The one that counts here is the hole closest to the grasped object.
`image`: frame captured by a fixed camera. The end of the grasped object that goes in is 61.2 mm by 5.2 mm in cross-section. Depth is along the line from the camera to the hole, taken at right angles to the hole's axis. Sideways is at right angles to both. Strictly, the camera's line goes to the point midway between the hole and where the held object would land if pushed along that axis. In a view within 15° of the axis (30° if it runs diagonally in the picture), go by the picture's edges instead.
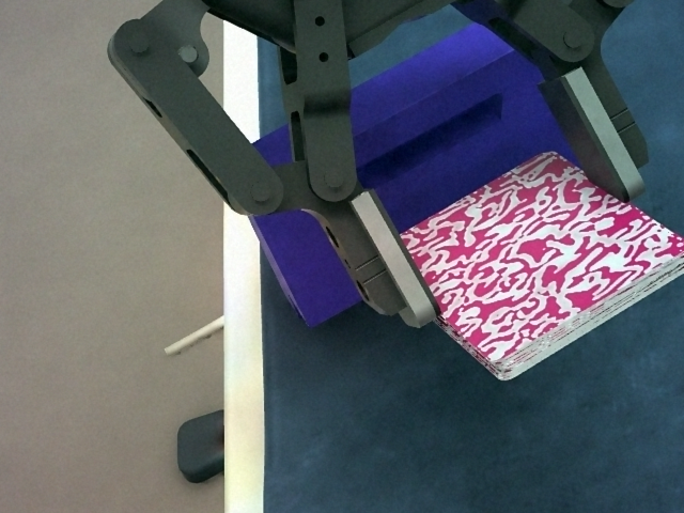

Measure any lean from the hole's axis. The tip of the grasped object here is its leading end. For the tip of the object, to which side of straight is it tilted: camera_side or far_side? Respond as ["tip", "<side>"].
["tip", "far_side"]
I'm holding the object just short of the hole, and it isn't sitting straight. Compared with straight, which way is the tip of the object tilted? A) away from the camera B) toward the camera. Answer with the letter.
A
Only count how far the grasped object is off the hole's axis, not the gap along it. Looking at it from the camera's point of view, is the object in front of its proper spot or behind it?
front
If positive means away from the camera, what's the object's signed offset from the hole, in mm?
-4 mm
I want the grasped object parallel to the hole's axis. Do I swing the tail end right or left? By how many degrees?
Left, 7°
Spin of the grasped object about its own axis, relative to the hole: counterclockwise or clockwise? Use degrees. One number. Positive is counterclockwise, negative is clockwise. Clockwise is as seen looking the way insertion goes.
0
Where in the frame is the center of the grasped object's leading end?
(459, 207)
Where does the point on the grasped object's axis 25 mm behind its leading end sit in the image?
(495, 234)
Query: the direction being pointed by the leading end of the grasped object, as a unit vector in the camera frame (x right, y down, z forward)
[-0.34, -0.31, 0.89]
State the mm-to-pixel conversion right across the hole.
3.4
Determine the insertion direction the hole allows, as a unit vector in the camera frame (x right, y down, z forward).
[-0.34, -0.50, 0.80]
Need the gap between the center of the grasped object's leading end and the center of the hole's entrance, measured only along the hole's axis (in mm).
41 mm
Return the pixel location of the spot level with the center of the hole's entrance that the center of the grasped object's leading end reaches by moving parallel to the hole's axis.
(407, 142)
